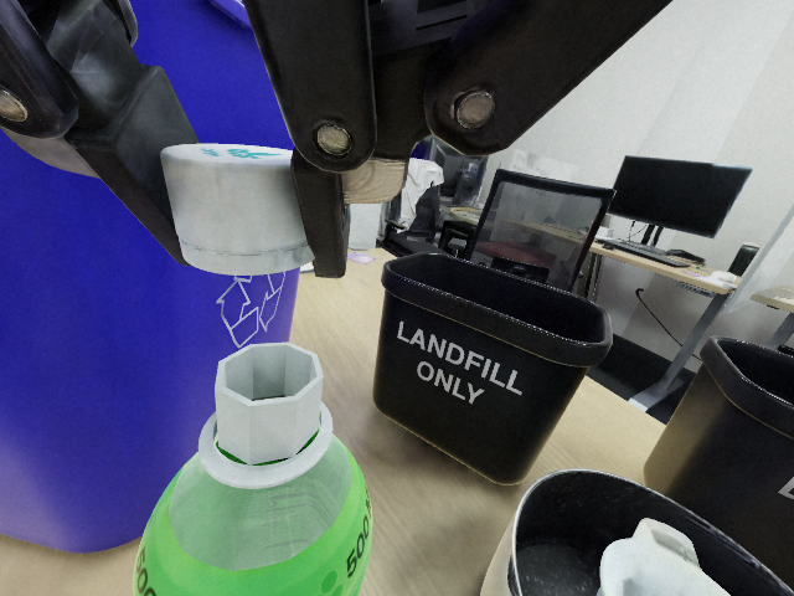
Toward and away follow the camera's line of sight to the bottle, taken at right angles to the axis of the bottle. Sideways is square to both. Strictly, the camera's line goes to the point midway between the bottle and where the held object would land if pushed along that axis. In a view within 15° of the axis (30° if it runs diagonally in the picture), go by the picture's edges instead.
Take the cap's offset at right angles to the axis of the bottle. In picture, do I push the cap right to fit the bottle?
Yes

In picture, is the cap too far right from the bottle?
No

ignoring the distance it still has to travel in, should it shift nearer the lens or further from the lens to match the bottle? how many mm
nearer the lens, 13 mm

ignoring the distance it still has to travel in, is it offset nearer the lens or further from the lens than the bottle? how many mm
further from the lens, 13 mm

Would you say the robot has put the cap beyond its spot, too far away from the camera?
Yes

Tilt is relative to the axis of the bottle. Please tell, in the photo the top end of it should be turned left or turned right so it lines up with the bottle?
right

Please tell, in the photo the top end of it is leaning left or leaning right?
left

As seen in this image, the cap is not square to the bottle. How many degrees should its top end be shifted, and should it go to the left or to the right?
6 degrees, to the right

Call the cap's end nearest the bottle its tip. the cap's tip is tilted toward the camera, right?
no

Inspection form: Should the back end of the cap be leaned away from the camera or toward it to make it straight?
The back end should be leaned 4° away from the camera.
